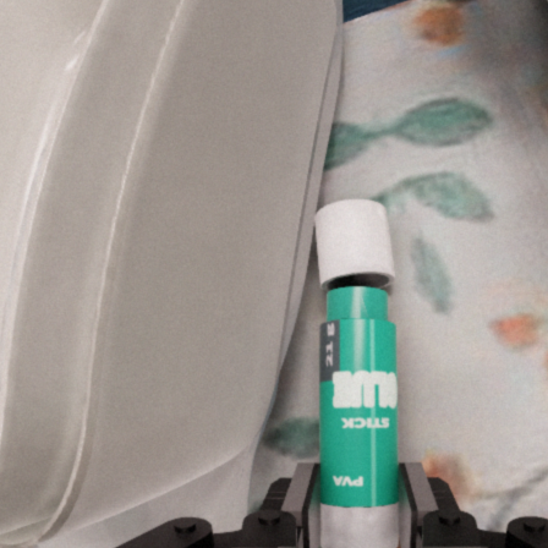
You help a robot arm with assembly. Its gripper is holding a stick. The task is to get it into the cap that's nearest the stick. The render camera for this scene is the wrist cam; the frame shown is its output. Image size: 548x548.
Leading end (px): (357, 294)
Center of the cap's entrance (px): (358, 283)
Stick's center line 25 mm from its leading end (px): (358, 372)
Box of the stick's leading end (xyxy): [326, 285, 387, 301]
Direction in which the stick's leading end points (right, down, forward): [-0.01, -0.99, 0.15]
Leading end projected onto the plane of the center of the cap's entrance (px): (356, 282)
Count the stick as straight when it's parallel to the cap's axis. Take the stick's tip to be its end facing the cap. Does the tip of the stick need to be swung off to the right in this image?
No.
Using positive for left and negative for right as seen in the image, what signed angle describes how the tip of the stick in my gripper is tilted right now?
-5°
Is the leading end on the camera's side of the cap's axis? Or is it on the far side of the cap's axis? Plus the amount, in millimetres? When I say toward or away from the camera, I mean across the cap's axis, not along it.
Camera's side, 1.9 mm
